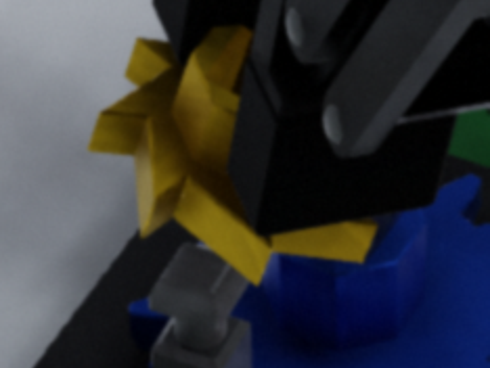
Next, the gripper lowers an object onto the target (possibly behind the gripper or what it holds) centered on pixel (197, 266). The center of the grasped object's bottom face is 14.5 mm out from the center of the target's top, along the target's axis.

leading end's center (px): (240, 169)
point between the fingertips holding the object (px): (288, 109)
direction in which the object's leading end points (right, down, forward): [-0.18, 0.68, 0.71]
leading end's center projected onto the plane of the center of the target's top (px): (243, 269)
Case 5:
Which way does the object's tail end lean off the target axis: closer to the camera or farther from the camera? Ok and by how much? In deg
closer, 1 degree
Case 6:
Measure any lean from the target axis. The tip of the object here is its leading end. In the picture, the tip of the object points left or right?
left
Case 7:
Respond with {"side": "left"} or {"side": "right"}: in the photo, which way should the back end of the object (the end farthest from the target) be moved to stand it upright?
{"side": "left"}
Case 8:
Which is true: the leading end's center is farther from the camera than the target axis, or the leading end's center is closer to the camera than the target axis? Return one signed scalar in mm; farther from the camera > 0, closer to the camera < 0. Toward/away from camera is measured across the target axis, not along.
-1
